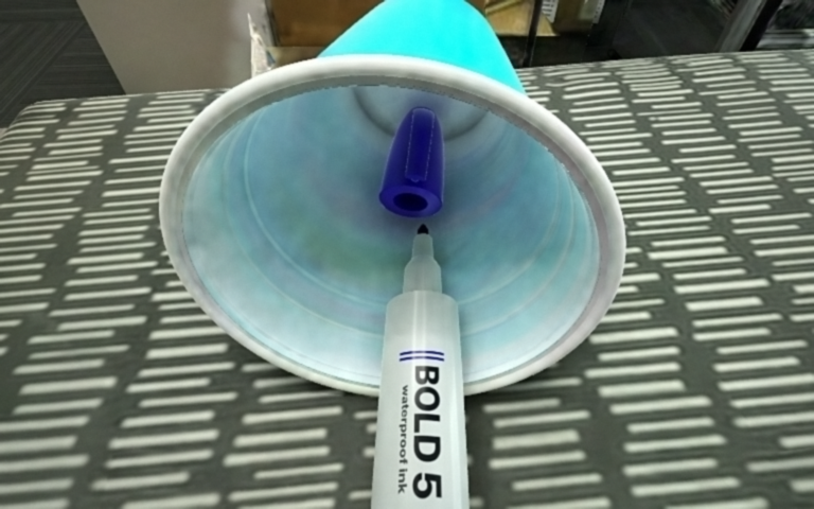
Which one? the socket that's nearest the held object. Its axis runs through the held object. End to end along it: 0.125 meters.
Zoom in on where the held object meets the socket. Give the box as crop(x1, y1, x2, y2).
crop(330, 160, 480, 310)
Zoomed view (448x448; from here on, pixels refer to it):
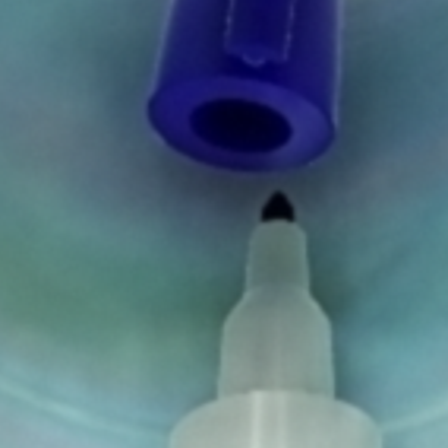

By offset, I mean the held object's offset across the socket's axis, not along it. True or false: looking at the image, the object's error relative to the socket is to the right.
True

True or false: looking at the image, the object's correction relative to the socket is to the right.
False

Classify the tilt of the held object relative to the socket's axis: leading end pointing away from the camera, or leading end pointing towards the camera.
away

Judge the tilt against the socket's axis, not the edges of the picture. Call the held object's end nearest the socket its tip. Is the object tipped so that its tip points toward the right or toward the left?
Its tip points toward the left.

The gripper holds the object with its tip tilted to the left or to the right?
The tip is tilted to the left.

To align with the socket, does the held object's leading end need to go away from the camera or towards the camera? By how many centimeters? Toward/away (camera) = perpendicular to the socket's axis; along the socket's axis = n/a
towards, 0.28 cm
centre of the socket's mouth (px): [241, 125]
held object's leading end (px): [278, 192]
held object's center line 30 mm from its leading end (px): [276, 378]
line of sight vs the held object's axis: 39°
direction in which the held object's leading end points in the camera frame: [0.03, -0.67, 0.74]
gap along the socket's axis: 0.74 cm
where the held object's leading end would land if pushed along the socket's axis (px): [282, 146]
